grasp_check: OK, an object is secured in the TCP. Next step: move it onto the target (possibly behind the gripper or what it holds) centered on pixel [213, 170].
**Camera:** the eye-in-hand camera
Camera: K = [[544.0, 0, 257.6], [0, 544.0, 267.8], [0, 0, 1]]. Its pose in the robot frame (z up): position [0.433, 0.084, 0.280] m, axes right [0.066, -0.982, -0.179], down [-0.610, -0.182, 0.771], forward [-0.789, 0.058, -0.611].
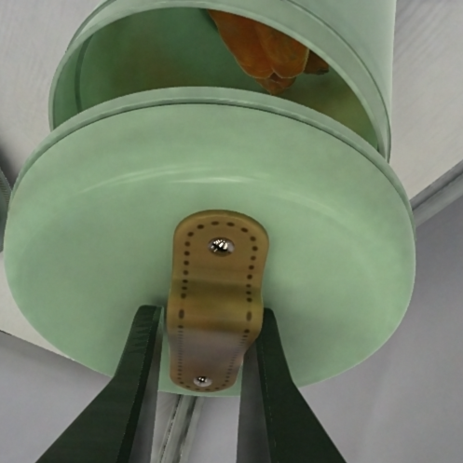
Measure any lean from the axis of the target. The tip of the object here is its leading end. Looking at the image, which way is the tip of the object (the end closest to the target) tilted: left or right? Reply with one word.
left

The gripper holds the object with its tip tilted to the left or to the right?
The tip is tilted to the left.

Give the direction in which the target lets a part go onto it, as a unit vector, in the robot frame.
[0.00, 0.00, -1.00]

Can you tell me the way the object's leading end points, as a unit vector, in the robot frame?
[0.00, 0.17, -0.99]

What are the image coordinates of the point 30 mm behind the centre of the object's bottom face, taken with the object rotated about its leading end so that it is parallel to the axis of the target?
[189, 342]

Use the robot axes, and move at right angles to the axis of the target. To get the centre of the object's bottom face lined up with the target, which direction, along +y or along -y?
+y

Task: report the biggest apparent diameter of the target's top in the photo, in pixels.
351 px

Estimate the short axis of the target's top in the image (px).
260 px

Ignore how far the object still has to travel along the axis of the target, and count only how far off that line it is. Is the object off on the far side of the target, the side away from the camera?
Yes

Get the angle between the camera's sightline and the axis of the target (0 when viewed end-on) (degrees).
43.9 deg

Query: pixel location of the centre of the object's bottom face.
[215, 254]

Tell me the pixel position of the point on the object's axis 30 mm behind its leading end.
[208, 344]

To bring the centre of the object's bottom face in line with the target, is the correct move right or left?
Left

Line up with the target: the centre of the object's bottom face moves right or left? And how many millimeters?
Left, 8.2 mm

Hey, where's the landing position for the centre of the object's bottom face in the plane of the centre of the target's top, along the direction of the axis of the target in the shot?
[233, 194]

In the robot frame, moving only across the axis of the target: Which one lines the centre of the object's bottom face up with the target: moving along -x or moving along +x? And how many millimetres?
+x, 8.3 mm

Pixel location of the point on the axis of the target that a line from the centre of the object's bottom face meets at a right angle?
[192, 231]

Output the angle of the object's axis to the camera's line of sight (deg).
50.9 deg

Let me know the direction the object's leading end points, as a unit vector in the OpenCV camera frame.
[0.01, -0.79, 0.61]

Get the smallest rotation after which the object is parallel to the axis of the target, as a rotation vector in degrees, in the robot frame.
[-10, 0, 0]
